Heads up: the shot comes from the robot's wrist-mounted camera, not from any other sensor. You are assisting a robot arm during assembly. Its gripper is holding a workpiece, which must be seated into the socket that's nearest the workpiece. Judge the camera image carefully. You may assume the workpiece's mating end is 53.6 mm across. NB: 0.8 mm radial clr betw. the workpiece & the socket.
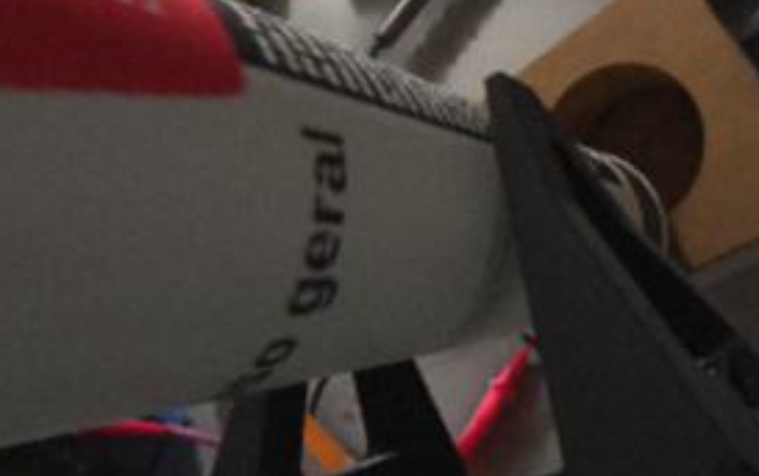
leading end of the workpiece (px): (583, 236)
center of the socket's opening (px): (615, 147)
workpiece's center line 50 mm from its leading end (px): (513, 229)
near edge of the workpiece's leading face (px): (665, 261)
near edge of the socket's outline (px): (701, 165)
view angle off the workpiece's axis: 21°
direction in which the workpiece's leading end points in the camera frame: [0.53, 0.09, 0.84]
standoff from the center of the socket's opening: 3 mm
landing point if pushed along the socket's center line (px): (587, 236)
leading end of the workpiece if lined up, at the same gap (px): (612, 145)

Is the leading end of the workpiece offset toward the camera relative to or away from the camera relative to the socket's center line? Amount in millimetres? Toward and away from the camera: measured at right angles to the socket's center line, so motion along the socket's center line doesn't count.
away, 1 mm

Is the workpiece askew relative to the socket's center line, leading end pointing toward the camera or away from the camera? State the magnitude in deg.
away, 4°

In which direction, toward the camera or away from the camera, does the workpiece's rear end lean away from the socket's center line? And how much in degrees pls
toward, 4°

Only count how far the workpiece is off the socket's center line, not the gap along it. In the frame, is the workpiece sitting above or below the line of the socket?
Below

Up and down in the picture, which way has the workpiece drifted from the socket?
Down
